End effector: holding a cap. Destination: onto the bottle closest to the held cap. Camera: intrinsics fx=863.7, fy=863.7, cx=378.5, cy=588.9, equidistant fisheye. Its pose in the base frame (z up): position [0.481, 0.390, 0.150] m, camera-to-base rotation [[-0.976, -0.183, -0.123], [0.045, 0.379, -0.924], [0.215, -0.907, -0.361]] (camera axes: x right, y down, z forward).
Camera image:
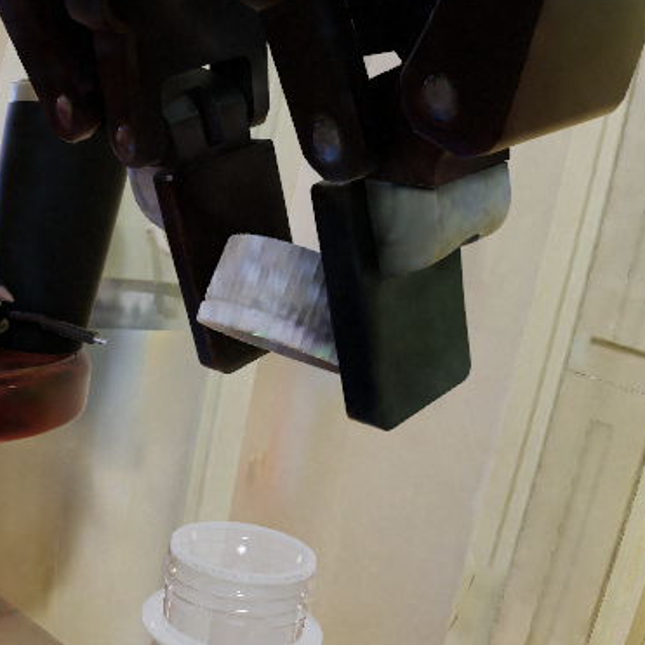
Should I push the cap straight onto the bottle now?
No. Tilt the cap's rear end 9° left and 10° to the near side, pivoting on its lower end. Move the cap 2 mm to the near side. Then slide it straight on.
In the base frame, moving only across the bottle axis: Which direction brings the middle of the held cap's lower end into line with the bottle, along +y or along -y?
+y
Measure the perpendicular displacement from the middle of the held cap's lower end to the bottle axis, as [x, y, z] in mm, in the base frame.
[0.5, 1.5, 0.0]
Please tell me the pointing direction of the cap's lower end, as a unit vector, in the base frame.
[0.15, 0.18, -0.97]
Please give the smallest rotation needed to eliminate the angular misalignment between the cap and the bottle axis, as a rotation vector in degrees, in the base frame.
[-11, 9, 0]
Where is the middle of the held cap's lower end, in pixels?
[284, 351]
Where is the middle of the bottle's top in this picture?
[244, 546]
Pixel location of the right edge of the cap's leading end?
[373, 384]
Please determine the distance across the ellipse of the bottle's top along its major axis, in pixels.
147 px
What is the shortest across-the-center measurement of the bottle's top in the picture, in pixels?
52 px
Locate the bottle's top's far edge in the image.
[249, 523]
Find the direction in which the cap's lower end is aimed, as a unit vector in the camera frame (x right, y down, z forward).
[-0.35, 0.92, 0.16]
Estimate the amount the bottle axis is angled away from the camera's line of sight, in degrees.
70°
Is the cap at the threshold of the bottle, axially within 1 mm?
No
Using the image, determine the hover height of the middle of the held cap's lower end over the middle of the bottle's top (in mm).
33 mm
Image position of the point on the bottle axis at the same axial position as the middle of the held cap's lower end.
[281, 352]
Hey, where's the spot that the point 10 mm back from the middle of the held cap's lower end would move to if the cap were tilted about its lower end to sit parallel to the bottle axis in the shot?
[297, 290]
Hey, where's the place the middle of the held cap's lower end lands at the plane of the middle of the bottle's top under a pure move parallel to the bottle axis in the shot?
[248, 544]
